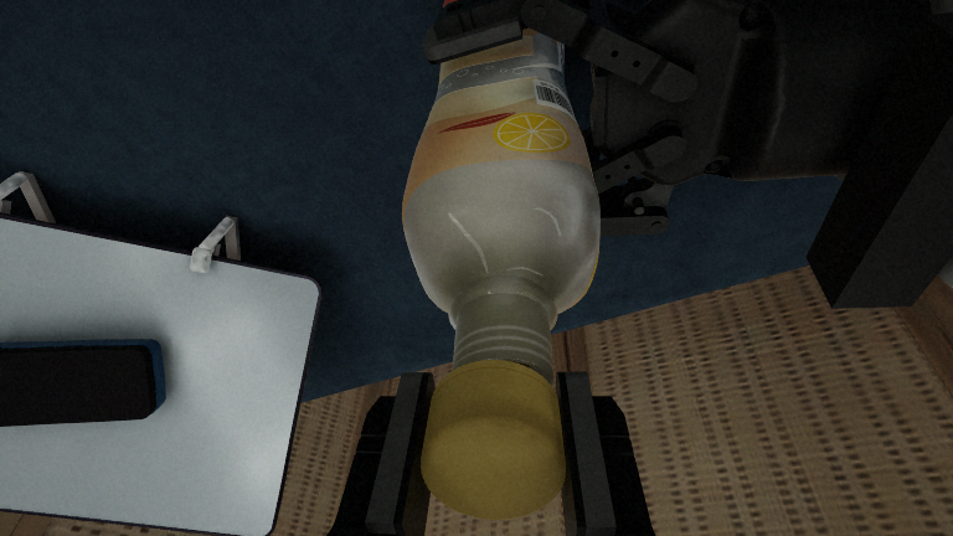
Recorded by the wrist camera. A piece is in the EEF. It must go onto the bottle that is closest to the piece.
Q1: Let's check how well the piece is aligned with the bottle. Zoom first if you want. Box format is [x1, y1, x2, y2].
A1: [350, 290, 590, 530]
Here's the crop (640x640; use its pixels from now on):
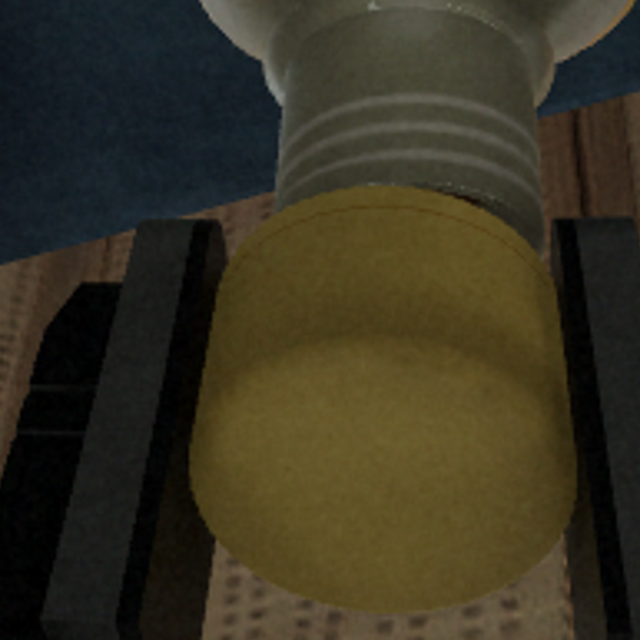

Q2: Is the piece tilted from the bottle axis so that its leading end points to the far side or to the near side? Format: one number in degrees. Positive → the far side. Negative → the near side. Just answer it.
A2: 19

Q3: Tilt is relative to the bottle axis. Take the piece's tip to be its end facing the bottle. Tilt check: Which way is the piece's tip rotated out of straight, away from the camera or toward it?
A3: The tip is rotated 19° away from the camera.

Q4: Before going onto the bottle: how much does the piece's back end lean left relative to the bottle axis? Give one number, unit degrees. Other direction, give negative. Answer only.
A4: 1

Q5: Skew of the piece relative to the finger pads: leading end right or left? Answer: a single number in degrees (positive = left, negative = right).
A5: 0

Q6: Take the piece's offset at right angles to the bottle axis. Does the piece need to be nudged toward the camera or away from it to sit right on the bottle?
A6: Away from it

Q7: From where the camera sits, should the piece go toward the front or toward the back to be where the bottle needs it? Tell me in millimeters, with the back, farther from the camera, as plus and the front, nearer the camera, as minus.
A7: +1.8 mm
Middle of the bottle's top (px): (408,252)
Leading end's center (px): (387,320)
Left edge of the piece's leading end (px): (216,314)
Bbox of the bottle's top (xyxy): [271, 178, 546, 316]
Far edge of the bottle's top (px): (406,316)
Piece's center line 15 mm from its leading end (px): (382,456)
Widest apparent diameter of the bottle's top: 274 px
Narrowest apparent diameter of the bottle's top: 138 px
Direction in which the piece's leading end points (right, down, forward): [0.06, -0.47, 0.88]
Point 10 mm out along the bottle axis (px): (407,353)
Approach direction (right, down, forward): [0.04, -0.74, 0.68]
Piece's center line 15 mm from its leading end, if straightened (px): (384,491)
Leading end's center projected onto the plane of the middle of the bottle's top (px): (388,242)
